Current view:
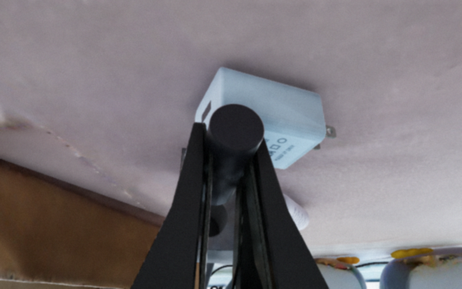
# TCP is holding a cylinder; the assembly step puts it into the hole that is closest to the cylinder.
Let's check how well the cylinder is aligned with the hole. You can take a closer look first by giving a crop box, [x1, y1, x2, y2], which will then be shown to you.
[110, 70, 310, 270]
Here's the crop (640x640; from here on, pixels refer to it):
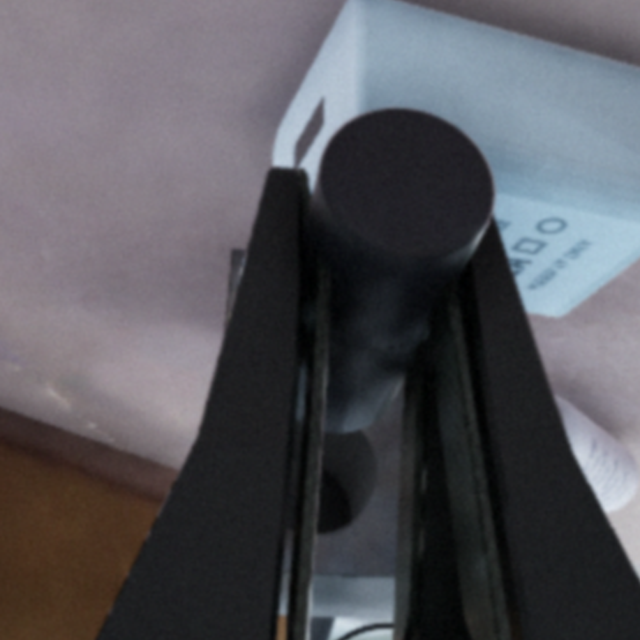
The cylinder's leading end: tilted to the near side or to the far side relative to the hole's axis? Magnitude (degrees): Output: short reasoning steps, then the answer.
Leading end at (335, 373)
50 mm back along its center line: (407, 182)
If it were straight, that would be at (402, 184)
The difference has a component of 4.5 px to the far side
At about 8.52 px/mm, that's 4.5 / 8.52 = 0.5 mm
Its tail end leans asin(0.5 / 50) = 1° that way, so its leading end points to the near side
=> 1 deg to the near side
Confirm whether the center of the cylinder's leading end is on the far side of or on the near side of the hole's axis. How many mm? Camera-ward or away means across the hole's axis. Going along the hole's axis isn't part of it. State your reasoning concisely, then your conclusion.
Leading end at (335, 373), hole at (314, 469)
Gap along the axis ≈ 34.7 mm
Pushed straight in, it lands at (308, 449)
Its miss has a component of 16.1 px to the far side
Scale that way ≈ 5.82 px/mm
Offset = 16.1 / 5.82 = 2.8 mm
=> 2.8 mm to the far side
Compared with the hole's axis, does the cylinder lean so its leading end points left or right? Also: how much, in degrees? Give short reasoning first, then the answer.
Leading end at (335, 373)
50 mm back along its center line: (407, 182)
If it were straight, that would be at (402, 184)
The difference has a component of 4.0 px right
At about 10.26 px/mm, that's 4.0 / 10.26 = 0.4 mm
Its tail end leans asin(0.4 / 50) = 0° that way
=> 0 deg
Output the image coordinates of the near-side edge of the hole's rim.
(291, 530)
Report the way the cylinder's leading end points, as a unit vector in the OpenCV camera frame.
[-0.19, 0.49, 0.85]
